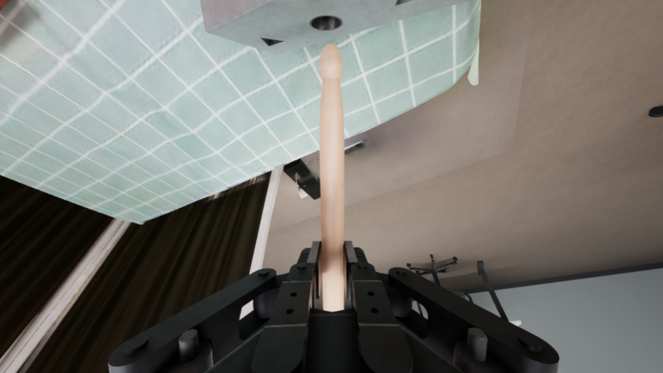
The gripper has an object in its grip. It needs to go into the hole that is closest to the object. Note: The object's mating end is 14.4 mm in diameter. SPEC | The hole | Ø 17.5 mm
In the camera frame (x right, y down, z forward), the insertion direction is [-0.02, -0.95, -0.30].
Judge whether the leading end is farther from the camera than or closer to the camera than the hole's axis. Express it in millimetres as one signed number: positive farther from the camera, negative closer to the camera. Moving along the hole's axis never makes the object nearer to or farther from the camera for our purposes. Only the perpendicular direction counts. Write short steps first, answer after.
Leading end at (330, 45), hole at (326, 23)
Gap along the axis ≈ 12.9 mm
Pushed straight in, it lands at (330, 18)
Its miss has a component of 4.4 px closer to the camera
Scale that way ≈ 0.82 px/mm
Offset = 4.4 / 0.82 = 5.4 mm
=> -5.4
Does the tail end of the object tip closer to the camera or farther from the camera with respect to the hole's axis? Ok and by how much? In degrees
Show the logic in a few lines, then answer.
If it were straight, the object would be seen about 73° from end-on
It's seen about 68° from end-on
Its tail end leans 73 - 68 = 5° closer to the camera, so its leading end points farther from the camera
=> 5 degrees closer
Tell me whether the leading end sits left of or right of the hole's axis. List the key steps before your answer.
Leading end at (330, 45), hole at (326, 23)
Gap along the axis ≈ 12.9 mm
Pushed straight in, it lands at (330, 18)
Its miss has a component of 4.2 px right
Scale that way ≈ 1.75 px/mm
Offset = 4.2 / 1.75 = 2.4 mm
=> right
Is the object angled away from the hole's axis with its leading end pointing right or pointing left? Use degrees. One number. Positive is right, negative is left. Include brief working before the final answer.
Leading end at (330, 45)
50 mm back along its center line: (331, 134)
If it were straight, that would be at (332, 134)
The difference has a component of 1.0 px left
At about 1.57 px/mm, that's 1.0 / 1.57 = 0.6 mm
Its tail end leans asin(0.6 / 50) = 1° that way, so its leading end points right
=> 1
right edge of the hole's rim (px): (341, 23)
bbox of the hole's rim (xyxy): [311, 16, 341, 29]
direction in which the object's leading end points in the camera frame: [-0.01, -0.98, -0.21]
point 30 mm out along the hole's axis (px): (327, 80)
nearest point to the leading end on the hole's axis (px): (326, 49)
